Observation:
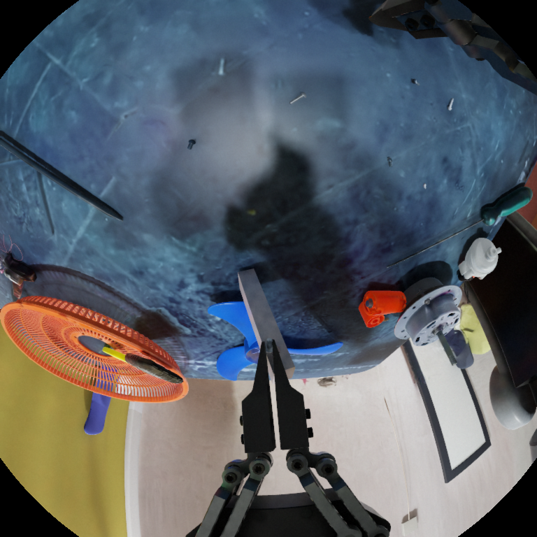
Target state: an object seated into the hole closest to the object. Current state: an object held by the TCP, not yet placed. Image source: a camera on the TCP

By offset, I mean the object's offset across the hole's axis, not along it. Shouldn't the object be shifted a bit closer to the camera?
No
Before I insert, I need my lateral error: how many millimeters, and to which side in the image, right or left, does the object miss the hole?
3.8 mm, left
